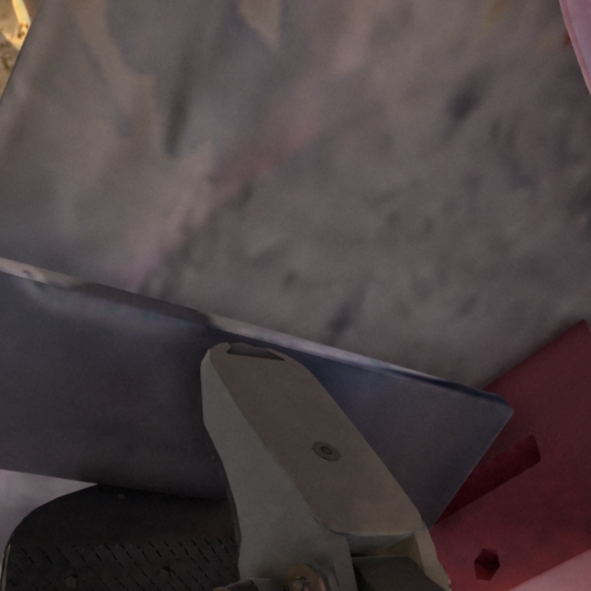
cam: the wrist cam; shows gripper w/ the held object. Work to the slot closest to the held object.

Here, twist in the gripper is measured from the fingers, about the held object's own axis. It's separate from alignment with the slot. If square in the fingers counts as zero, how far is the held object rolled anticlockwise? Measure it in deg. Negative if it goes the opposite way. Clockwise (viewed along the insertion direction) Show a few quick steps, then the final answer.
Across its leading end, its midline runs from (425, 526) to (509, 402)
Square in the fingers, that would run from (417, 506) to (521, 422)
So it's rolled about 18° anticlockwise
Answer: 18
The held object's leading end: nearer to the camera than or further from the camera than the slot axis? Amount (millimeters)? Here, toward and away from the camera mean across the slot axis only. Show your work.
Leading end at (465, 467), slot at (471, 487)
Gap along the axis ≈ 6.1 mm
Pushed straight in, it lands at (482, 476)
Its miss has a component of 4.2 px nearer to the camera
Scale that way ≈ 2.74 px/mm
Offset = 4.2 / 2.74 = 1.5 mm
Answer: Nearer, 1.5 mm
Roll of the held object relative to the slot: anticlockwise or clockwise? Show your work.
Across its leading end, its midline runs from (425, 526) to (509, 402)
Matched to the slot, that would run from (417, 506) to (521, 421)
So it's rolled about 18° anticlockwise
Answer: Anticlockwise
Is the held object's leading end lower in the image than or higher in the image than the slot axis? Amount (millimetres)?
Higher, 3.7 mm
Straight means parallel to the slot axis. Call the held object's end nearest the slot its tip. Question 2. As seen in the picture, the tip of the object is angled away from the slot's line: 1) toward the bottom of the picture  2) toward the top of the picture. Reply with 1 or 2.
2
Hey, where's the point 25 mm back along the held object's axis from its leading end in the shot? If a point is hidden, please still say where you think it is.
(386, 448)
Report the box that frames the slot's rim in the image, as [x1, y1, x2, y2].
[410, 432, 542, 537]
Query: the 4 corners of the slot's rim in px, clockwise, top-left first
(410, 510), (534, 432), (542, 460), (413, 537)
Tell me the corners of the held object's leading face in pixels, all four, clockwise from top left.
(502, 394), (517, 411), (430, 536), (419, 517)
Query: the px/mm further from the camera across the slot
2.7
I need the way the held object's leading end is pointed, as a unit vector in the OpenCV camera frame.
[0.84, 0.27, 0.47]
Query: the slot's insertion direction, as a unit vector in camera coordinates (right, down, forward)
[0.76, 0.48, 0.44]
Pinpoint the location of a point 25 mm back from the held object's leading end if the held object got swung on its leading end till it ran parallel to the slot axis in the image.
(394, 426)
